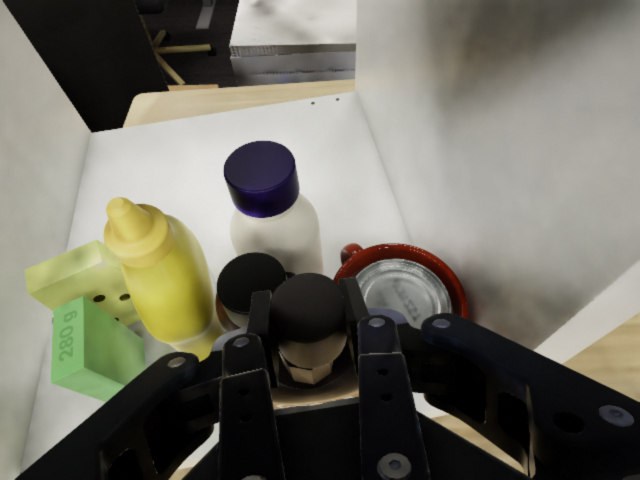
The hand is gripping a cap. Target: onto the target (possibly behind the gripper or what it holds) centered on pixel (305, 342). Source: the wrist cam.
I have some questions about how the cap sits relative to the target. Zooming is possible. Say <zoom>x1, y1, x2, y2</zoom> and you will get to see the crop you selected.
<zoom>230, 240, 370, 380</zoom>
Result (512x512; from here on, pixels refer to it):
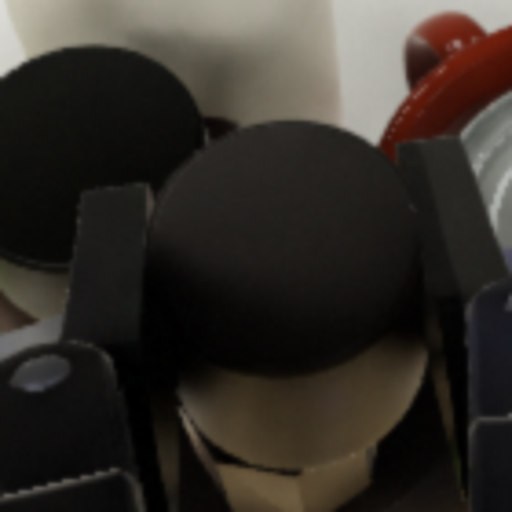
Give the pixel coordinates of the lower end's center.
[299, 343]
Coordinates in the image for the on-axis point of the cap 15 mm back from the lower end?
[290, 283]
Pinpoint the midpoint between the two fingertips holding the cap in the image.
[286, 236]
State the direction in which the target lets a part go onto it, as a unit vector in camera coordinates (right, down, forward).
[0.05, 0.56, 0.83]
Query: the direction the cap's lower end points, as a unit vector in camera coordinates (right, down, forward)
[0.05, 0.61, 0.79]
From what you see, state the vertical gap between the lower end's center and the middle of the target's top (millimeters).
9.0
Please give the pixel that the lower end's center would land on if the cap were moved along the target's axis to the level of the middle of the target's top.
[304, 370]
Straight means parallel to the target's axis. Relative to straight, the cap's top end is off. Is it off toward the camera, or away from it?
away
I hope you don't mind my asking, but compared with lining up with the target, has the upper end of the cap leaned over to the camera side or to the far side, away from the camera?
Far side
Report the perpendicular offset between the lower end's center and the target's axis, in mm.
3.4
